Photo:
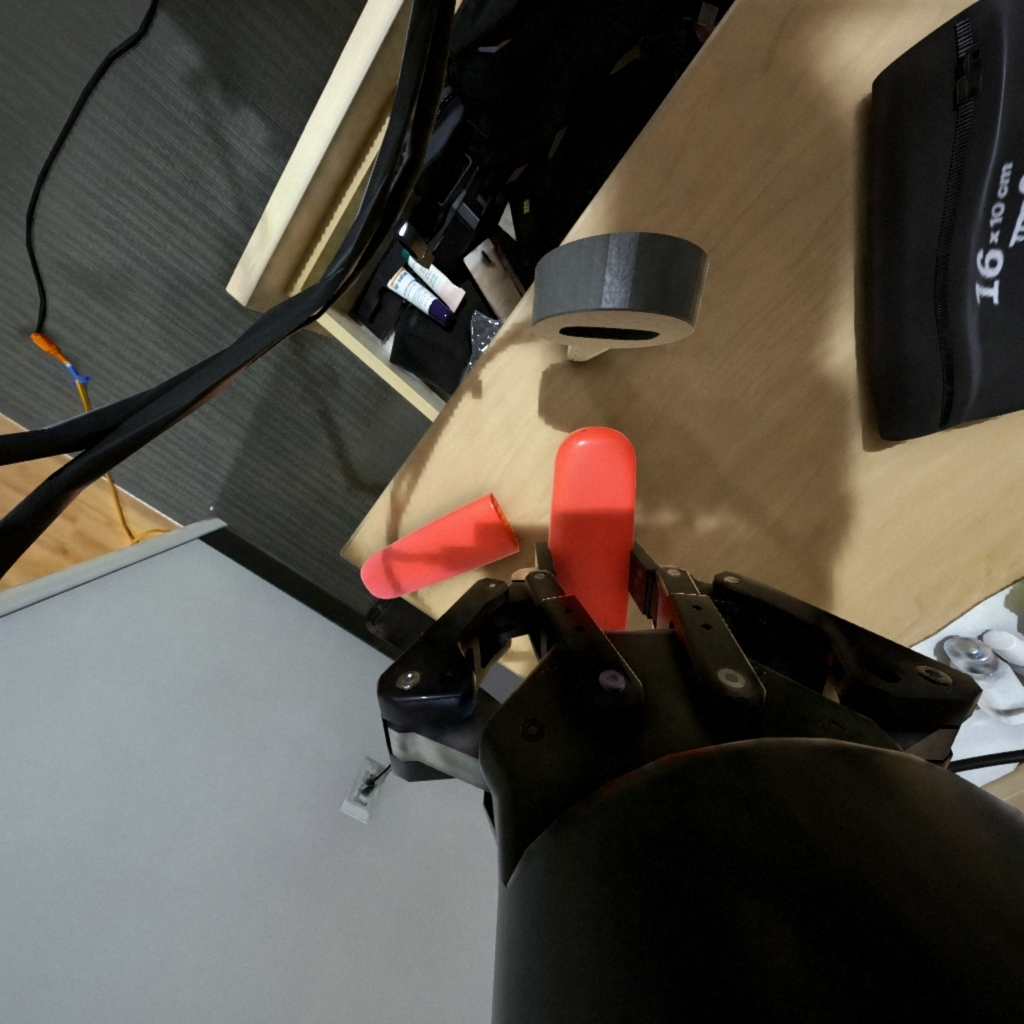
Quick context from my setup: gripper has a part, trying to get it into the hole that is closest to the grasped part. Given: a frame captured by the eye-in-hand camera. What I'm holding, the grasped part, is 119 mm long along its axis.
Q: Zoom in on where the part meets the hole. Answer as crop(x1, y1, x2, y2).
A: crop(390, 310, 790, 710)
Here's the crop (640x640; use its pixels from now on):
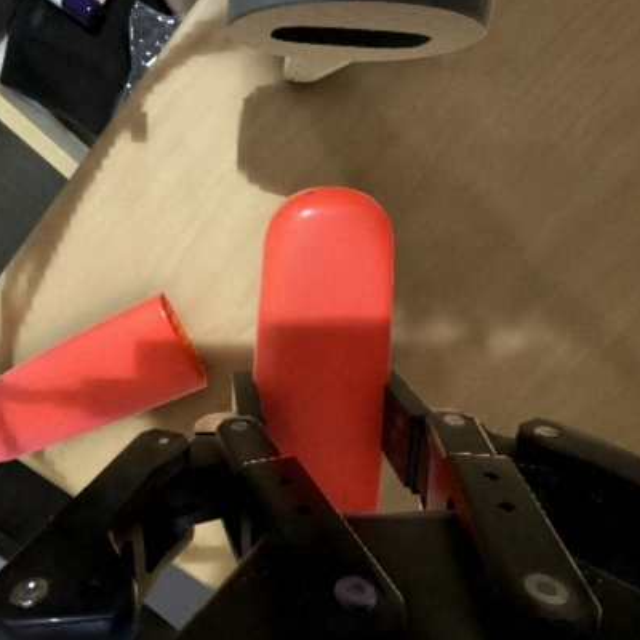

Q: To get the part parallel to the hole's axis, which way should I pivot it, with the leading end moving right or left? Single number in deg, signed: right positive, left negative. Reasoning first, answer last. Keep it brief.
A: Leading end at [329, 186]
50 mm back along its center line: [319, 356]
If it were straight, that would be at [305, 354]
The difference has a component of 13.7 px right
At about 3.36 px/mm, that's 13.7 / 3.36 = 4.1 mm
Its rear end leans asin(4.1 / 50) = 5° that way, so its leading end points left
Answer: 5

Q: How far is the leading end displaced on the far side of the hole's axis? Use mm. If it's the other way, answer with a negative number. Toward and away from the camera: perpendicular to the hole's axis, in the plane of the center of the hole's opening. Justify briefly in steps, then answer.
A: Leading end at [329, 186], hole at [348, 38]
Gap along the axis ≈ 34.0 mm
Pushed straight in, it lands at [348, 49]
Its miss has a component of 11.6 px to the far side
Scale that way ≈ 0.93 px/mm
Offset = 11.6 / 0.93 = 12.5 mm
Answer: 12.5

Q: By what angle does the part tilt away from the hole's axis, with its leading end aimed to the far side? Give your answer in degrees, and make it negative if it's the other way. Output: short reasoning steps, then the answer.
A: If it were straight, the part would be seen about 92° from end-on
It's seen about 92° from end-on
Its rear end leans 92 - 92 = 0°
Answer: 0

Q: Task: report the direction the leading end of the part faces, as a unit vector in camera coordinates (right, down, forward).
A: [-0.01, -0.96, -0.29]
